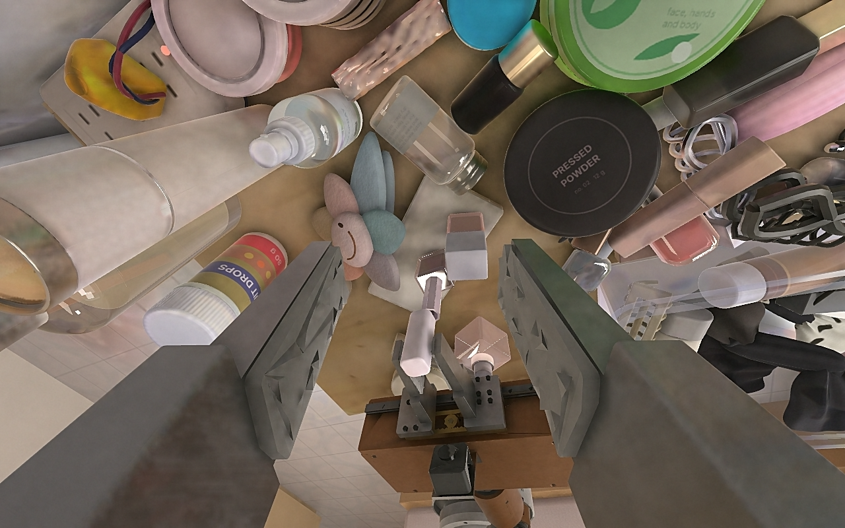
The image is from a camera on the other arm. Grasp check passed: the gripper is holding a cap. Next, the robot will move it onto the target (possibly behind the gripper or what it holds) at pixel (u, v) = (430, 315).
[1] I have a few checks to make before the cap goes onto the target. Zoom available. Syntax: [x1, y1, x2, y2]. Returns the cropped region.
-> [370, 280, 470, 380]
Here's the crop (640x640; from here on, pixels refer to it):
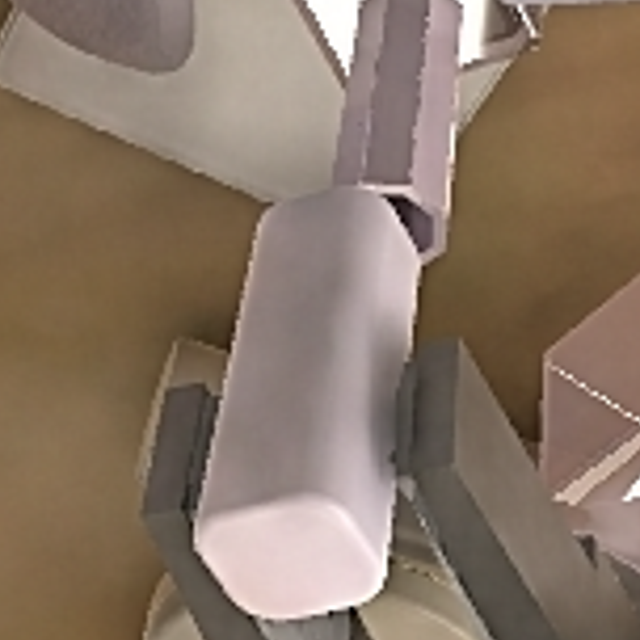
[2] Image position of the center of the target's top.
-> [386, 229]
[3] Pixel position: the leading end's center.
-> [339, 244]
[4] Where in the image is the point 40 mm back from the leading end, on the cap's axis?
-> [292, 533]
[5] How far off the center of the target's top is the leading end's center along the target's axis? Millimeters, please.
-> 5.2 mm
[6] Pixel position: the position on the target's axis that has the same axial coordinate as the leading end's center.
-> [382, 261]
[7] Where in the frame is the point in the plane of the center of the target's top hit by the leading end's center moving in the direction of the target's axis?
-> [343, 212]
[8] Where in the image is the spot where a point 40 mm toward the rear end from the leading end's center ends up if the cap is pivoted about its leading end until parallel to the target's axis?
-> [295, 537]
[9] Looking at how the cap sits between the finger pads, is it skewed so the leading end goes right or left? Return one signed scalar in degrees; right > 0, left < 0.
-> 0
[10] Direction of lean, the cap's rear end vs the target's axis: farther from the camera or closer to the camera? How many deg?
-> closer, 1°
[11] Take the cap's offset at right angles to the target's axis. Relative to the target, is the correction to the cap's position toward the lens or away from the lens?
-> Away from the lens
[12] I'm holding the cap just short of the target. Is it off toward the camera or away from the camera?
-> It's off toward the camera.
